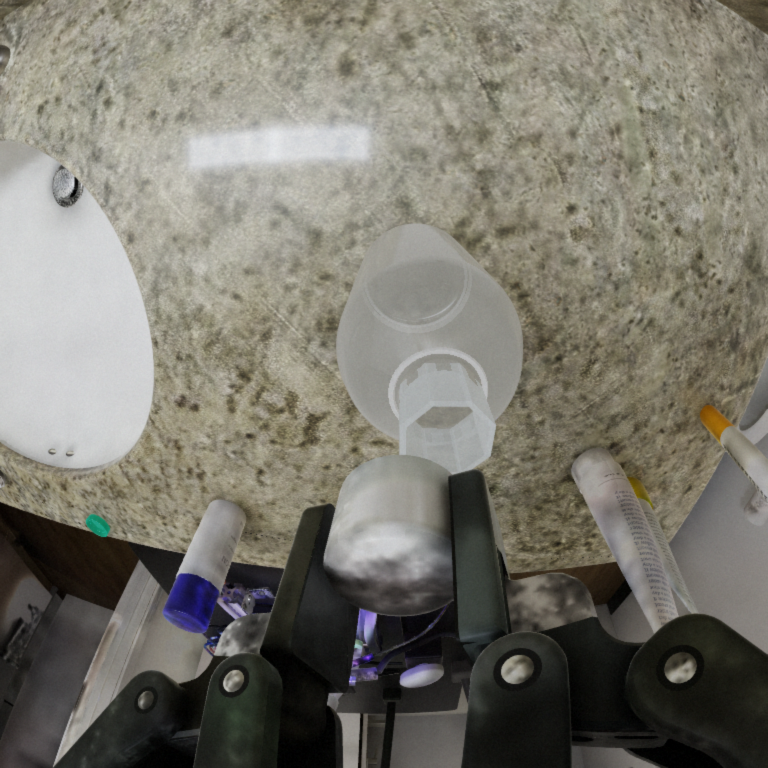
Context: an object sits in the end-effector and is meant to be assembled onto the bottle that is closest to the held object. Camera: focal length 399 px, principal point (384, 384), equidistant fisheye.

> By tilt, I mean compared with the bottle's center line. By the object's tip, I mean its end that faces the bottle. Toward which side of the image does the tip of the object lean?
Right
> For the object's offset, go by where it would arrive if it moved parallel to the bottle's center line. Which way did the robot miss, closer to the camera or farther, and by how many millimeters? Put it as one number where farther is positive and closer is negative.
+10.2 mm
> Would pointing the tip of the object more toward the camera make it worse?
No
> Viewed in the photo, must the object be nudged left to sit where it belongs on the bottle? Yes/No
No
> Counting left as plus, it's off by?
11.9 mm
